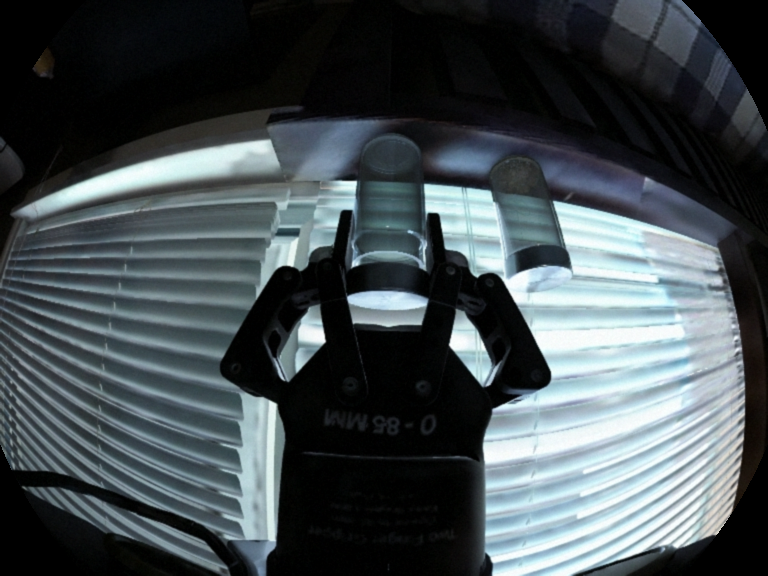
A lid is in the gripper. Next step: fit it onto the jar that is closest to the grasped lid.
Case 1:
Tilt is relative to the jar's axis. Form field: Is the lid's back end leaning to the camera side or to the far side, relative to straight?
The back end leans 5° to the far side.
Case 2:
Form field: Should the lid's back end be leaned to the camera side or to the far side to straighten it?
The back end should be leaned 5° to the camera side.
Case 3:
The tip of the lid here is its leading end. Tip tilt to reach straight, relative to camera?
5° away from the camera.
